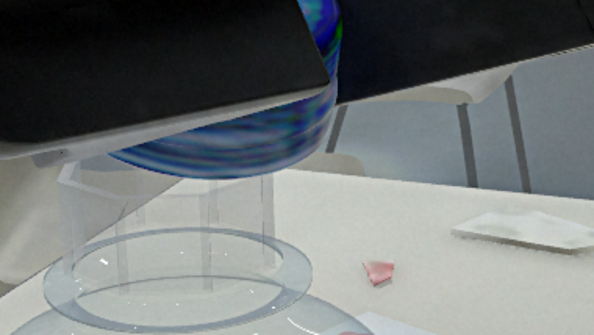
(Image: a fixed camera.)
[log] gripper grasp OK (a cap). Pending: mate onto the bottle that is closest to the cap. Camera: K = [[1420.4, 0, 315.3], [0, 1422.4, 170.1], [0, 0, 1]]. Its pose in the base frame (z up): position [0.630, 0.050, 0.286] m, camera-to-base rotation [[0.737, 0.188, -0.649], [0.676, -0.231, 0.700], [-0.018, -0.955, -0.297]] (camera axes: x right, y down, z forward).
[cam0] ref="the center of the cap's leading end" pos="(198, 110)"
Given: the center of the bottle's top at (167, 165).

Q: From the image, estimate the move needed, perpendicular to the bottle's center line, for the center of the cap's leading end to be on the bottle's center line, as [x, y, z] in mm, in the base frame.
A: [-2.8, -2.9, 0.0]
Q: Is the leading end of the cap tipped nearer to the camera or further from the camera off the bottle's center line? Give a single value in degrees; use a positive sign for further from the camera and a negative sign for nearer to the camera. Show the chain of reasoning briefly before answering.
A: If it were straight, the cap would be seen about 75° from end-on
It's seen about 61° from end-on
Its back end leans 75 - 61 = 14° nearer to the camera, so its leading end points further from the camera
So: 14
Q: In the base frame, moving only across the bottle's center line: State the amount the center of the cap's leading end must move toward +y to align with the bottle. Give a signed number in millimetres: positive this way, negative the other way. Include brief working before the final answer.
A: Move to the right ≈ -4.0 mm, along [0.66, 0.75, 0.00]
Move further from the camera ≈ 0.2 mm, along [-0.75, 0.66, 0.00]
y: -4.0 × 0.75 + 0.2 × 0.66 = -2.9 mm
So: -2.9
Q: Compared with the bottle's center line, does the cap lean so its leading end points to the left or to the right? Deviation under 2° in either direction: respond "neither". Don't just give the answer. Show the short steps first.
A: Leading end at (198, 110)
10 mm back along its center line: (205, 36)
If it were straight, that would be at (194, 28)
The difference has a component of 10.0 px to the right
At about 8.47 px/mm, that's 10.0 / 8.47 = 1.2 mm
Its back end leans asin(1.2 / 10) = 7° that way, so its leading end points to the left
So: left
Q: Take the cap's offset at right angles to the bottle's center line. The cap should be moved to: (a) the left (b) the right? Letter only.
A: a
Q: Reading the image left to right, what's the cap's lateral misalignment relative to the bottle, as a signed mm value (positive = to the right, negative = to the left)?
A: +4.0 mm
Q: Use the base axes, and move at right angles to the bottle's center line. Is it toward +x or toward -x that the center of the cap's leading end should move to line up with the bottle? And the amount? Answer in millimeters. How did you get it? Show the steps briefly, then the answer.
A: Move to the right ≈ -4.0 mm, along [0.66, 0.75, 0.00]
Move further from the camera ≈ 0.2 mm, along [-0.75, 0.66, 0.00]
x: -4.0 × 0.66 + 0.2 × -0.75 = -2.8 mm
So: 2.8 mm -x
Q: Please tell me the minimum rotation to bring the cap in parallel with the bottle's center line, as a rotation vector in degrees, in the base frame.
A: [-5, -16, 0]
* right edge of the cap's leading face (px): (329, 117)
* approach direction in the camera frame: [0.02, 0.95, 0.30]
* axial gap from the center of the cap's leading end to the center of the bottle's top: 6.8 mm
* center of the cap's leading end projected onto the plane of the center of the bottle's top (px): (200, 164)
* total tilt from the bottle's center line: 16°
